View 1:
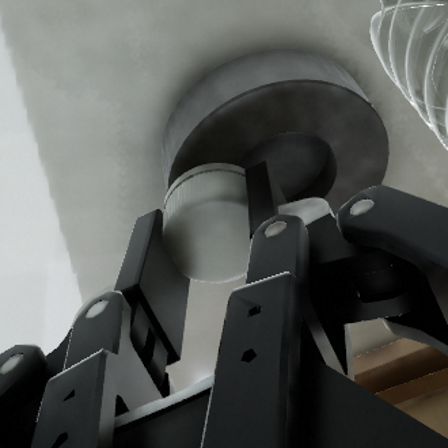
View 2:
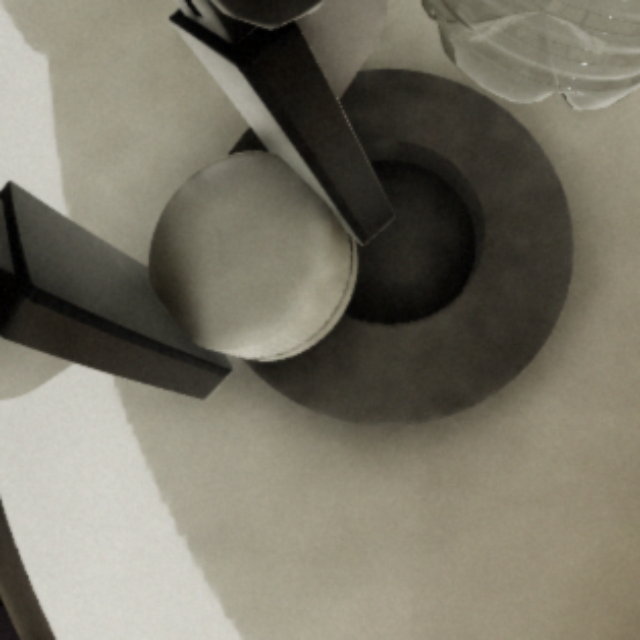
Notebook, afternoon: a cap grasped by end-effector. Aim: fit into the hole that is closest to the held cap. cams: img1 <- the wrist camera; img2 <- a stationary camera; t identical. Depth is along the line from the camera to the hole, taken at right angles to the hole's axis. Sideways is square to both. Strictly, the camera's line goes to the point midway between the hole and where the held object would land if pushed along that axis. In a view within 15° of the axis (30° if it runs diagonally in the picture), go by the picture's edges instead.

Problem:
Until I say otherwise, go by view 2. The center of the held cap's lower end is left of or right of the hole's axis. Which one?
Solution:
left
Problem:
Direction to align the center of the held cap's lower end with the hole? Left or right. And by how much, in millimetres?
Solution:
right, 21.9 mm
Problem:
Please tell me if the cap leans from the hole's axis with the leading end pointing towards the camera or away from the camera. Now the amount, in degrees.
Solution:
towards, 7°
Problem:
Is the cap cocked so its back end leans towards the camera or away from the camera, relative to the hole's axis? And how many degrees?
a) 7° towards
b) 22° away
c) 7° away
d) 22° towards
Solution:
c
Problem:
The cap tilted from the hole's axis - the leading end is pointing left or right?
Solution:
right
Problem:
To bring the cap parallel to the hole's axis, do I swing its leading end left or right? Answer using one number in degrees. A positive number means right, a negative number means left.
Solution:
-8
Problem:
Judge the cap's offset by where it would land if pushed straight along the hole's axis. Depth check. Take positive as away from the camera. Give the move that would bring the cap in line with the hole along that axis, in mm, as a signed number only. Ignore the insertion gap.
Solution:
+0.8
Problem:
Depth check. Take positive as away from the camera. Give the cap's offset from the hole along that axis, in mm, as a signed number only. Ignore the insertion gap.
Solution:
-0.8
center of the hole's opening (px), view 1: (283, 178)
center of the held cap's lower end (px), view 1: (216, 207)
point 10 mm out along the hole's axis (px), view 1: (292, 201)
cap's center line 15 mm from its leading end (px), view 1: (218, 242)
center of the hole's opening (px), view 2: (388, 226)
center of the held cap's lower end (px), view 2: (269, 269)
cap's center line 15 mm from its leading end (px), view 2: (227, 241)
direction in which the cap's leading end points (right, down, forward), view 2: [0.11, 0.17, 0.98]
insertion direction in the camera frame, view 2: [-0.07, 0.11, 0.99]
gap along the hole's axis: 5.6 mm
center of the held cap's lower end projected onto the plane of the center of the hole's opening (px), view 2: (276, 275)
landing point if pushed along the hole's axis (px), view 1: (213, 194)
